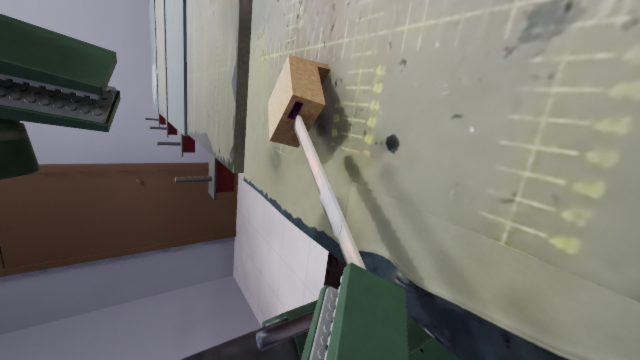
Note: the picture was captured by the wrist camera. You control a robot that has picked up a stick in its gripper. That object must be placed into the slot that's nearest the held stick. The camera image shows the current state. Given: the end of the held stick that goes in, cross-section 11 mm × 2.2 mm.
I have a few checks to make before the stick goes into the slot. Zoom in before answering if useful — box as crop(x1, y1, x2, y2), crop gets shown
crop(250, 70, 360, 180)
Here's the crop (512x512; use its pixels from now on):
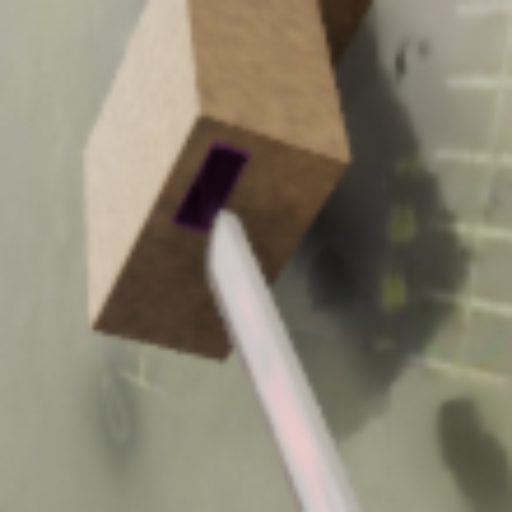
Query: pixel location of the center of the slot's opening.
[210, 189]
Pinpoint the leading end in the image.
[216, 233]
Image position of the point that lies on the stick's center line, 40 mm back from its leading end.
[307, 457]
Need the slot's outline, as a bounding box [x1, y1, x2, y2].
[174, 145, 248, 230]
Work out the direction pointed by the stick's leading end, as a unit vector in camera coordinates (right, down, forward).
[-0.31, -0.77, 0.56]
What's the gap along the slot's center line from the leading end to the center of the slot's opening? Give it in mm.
9 mm
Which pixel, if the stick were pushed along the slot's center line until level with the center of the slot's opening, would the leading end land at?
[211, 187]
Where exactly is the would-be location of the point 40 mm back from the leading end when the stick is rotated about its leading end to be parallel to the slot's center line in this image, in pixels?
[243, 474]
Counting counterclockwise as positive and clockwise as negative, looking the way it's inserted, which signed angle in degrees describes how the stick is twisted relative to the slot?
12°
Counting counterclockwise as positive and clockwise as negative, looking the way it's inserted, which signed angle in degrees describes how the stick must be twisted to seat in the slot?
-12°
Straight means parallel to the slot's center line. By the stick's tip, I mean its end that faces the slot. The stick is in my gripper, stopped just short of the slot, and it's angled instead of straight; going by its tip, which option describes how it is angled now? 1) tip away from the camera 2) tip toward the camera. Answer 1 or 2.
1
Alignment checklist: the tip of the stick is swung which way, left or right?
left
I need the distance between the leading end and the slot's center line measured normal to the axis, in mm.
0 mm
